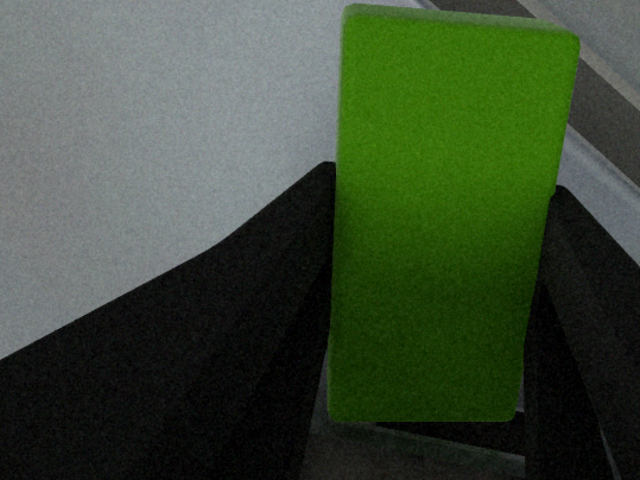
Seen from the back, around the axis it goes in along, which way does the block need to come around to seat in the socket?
Clockwise
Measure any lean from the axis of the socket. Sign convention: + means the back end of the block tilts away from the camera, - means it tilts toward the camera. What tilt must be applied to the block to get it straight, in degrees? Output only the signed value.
+11
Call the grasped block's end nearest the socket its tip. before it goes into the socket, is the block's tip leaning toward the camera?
no
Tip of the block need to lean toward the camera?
Yes
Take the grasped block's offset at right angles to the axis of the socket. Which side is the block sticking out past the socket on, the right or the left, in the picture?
left
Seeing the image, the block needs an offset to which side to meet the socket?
The right
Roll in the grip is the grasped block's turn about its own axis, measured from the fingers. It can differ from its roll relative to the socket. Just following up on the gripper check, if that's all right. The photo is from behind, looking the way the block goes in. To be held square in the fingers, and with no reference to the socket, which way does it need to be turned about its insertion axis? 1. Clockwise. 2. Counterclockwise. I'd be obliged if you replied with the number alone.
1
